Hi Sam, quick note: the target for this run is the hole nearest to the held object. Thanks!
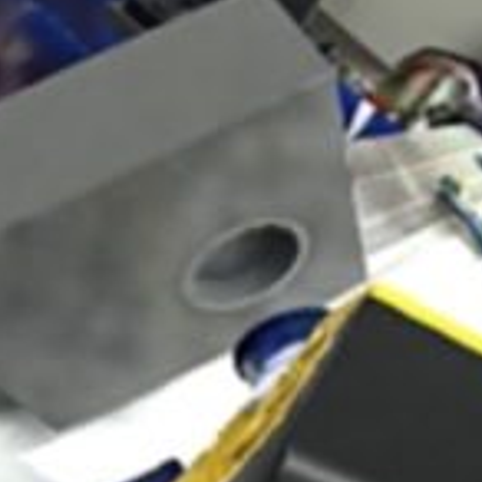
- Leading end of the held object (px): (291, 346)
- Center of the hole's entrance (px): (247, 266)
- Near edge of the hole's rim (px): (230, 236)
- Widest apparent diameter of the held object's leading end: 122 px
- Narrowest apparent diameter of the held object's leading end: 66 px
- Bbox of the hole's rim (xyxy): [192, 225, 299, 304]
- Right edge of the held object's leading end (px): (348, 321)
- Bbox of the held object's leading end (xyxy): [232, 306, 349, 381]
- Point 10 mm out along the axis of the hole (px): (267, 304)
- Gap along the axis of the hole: 23.5 mm
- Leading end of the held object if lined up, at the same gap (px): (298, 358)
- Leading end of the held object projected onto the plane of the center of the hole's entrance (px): (239, 252)
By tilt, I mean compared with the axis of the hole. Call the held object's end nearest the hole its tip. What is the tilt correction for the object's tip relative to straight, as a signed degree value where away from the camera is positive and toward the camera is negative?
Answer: -7°
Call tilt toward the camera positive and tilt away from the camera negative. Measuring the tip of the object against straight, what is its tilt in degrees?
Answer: -7°
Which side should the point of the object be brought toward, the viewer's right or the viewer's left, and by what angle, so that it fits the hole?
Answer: The viewer's left, 7°
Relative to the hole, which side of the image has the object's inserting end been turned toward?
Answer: Right
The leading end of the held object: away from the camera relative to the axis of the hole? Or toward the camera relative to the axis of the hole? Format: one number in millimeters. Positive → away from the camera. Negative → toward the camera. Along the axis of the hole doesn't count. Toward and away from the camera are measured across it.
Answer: -6.0
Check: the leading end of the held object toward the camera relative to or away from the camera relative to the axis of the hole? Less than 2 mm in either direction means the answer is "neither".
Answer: Toward
